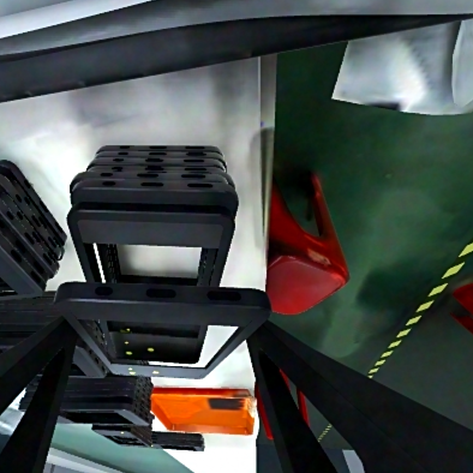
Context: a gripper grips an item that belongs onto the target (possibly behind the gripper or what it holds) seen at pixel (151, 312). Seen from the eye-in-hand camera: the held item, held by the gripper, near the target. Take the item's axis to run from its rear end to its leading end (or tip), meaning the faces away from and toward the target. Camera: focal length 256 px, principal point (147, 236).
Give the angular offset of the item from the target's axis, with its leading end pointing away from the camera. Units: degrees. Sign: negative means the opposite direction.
-10
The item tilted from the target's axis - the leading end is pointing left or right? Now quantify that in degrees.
left, 2°
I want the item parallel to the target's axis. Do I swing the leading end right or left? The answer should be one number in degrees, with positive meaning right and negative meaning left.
+2
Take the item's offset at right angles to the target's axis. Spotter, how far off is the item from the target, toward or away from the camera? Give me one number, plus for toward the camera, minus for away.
-2.6 mm
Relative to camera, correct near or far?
Near
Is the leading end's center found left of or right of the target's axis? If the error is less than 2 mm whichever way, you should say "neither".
right
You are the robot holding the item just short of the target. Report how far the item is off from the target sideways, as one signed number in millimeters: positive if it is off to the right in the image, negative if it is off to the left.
+5.8 mm
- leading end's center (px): (159, 344)
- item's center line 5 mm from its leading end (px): (158, 353)
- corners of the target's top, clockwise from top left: (60, 209), (240, 214), (198, 365), (110, 358)
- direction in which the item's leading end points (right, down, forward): [0.05, -0.81, 0.59]
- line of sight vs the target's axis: 60°
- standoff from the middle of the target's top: 18.6 mm
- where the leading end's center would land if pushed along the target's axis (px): (160, 315)
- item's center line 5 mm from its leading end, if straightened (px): (158, 352)
